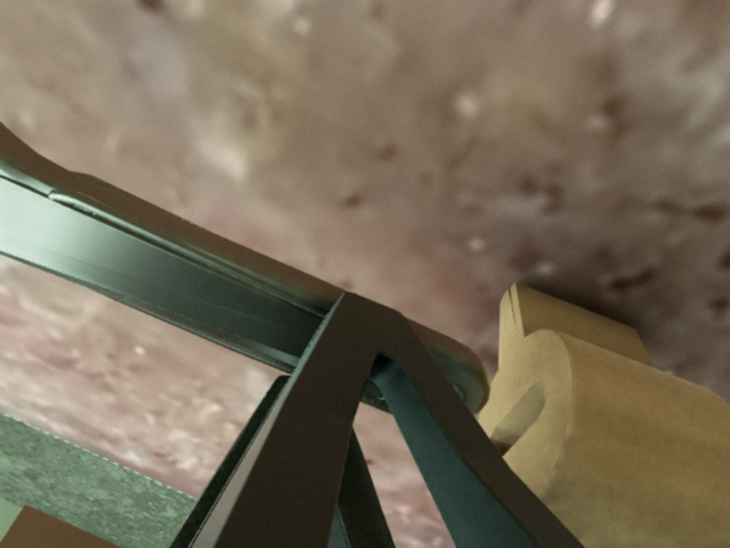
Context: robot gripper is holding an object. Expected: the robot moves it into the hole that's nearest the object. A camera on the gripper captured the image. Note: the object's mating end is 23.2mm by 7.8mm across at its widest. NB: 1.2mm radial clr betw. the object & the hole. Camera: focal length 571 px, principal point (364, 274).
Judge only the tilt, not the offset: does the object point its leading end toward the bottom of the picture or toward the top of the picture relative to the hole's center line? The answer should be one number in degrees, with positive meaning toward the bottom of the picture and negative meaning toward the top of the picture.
3
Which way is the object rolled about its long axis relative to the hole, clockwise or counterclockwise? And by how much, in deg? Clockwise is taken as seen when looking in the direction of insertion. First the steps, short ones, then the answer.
Across its leading end, its midline runs from (467, 413) to (493, 391)
Matched to the hole, that would run from (466, 412) to (493, 391)
So it's rolled about 2° counterclockwise
Final answer: Counterclockwise, 2°
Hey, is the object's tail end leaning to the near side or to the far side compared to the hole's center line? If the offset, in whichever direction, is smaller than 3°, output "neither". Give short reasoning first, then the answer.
If it were straight, the object would be seen about 70° from end-on
It's seen about 55° from end-on
Its tail end leans 70 - 55 = 15° to the near side, so its leading end points to the far side
Final answer: Near side
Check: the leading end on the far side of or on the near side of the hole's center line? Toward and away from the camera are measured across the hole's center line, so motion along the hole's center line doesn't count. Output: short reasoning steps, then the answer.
Leading end at (479, 402), hole at (514, 423)
Gap along the axis ≈ 10.4 mm
Pushed straight in, it lands at (521, 417)
Its miss has a component of 4.6 px to the near side
Scale that way ≈ 1.88 px/mm
Offset = 4.6 / 1.88 = 2.4 mm
Final answer: Near side
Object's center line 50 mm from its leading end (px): (281, 316)
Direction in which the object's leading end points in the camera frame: [0.85, 0.41, 0.33]
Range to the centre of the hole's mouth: 14.1 cm
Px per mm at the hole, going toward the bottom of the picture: 4.4
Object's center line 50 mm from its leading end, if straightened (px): (270, 326)
